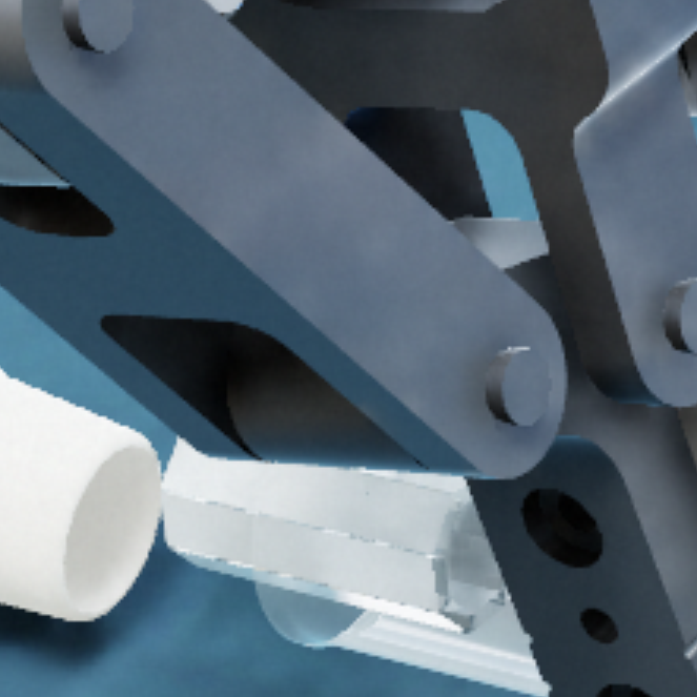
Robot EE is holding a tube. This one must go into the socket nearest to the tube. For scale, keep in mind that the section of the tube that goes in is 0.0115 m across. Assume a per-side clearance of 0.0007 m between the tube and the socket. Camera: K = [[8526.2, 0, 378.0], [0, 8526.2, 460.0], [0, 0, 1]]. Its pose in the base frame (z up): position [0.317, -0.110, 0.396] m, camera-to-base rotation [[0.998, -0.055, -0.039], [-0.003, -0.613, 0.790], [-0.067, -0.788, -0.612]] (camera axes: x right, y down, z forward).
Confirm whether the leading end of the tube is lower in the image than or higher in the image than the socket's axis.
Higher
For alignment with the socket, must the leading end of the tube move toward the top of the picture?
No
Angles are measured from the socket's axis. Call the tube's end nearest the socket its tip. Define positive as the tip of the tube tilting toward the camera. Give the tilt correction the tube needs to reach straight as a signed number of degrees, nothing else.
7
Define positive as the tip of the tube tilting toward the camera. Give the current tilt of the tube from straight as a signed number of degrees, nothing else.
-7
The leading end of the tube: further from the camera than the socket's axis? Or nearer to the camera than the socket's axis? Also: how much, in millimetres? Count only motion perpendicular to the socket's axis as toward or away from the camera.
3.5 mm further
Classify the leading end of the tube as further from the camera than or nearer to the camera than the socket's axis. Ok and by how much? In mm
3.5 mm further
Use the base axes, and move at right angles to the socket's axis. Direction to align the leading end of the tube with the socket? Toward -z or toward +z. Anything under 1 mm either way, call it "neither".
-z
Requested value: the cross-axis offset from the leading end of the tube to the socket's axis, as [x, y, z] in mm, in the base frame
[-3.3, -5.3, -1.4]
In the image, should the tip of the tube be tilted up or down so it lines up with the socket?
up
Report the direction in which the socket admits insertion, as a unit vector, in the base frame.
[-0.85, 0.53, 0.00]
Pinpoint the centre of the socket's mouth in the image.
(112, 529)
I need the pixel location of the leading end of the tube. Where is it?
(209, 484)
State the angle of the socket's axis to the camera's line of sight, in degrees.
62
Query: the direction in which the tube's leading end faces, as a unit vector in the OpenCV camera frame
[-0.81, -0.19, 0.55]
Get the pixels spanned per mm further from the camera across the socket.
6.4
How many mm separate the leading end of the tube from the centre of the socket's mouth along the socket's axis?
4.6 mm
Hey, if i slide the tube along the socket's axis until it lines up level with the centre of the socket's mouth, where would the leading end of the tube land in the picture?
(157, 467)
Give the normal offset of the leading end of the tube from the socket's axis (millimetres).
6.4
